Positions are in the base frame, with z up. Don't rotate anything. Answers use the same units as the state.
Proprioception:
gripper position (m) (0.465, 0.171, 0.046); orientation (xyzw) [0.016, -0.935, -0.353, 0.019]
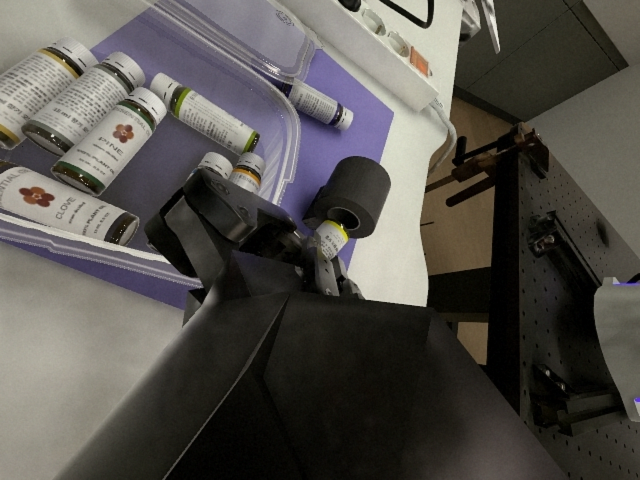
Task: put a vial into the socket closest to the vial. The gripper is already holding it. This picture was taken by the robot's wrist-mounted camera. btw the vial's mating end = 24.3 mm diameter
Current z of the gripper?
0.046 m
